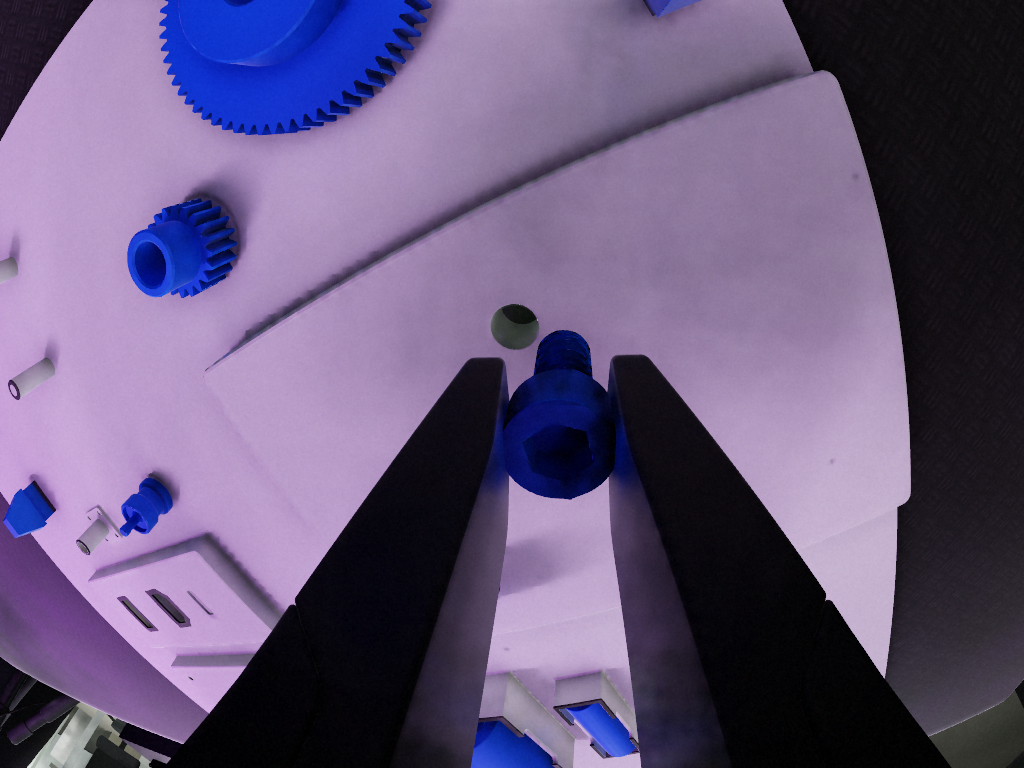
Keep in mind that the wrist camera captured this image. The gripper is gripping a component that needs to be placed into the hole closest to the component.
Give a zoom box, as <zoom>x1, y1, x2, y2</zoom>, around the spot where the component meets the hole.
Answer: <zoom>440, 210, 700, 470</zoom>
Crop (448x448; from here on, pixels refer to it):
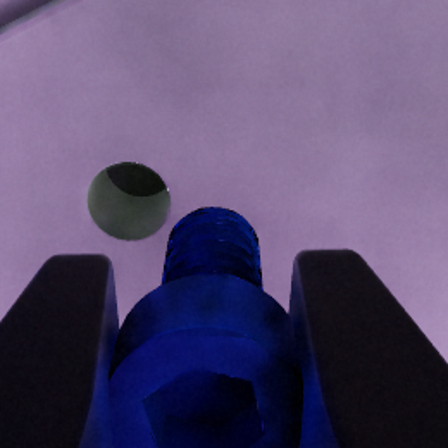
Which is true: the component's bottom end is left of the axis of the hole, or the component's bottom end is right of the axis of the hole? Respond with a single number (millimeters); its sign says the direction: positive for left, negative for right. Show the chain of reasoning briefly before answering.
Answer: Leading end at [213, 247], hole at [128, 202]
Gap along the axis ≈ 17.1 mm
Pushed straight in, it lands at [216, 184]
Its miss has a component of 83.5 px right
Scale that way ≈ 9.24 px/mm
Offset = 83.5 / 9.24 = 9.0 mm
Final answer: -9.0
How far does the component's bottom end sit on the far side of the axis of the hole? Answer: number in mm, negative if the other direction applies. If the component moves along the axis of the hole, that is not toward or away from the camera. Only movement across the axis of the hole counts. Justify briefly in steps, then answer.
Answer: Leading end at [213, 247], hole at [128, 202]
Gap along the axis ≈ 17.1 mm
Pushed straight in, it lands at [216, 184]
Its miss has a component of 33.3 px towards the camera
Scale that way ≈ 8.65 px/mm
Offset = 33.3 / 8.65 = 3.8 mm
Final answer: -3.8
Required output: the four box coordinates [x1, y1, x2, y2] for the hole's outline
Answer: [88, 163, 169, 239]
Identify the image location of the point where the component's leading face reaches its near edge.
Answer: [222, 204]
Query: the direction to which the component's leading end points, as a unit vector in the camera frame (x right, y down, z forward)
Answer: [0.12, -0.44, 0.89]
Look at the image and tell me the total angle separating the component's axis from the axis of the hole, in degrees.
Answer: 1 degree
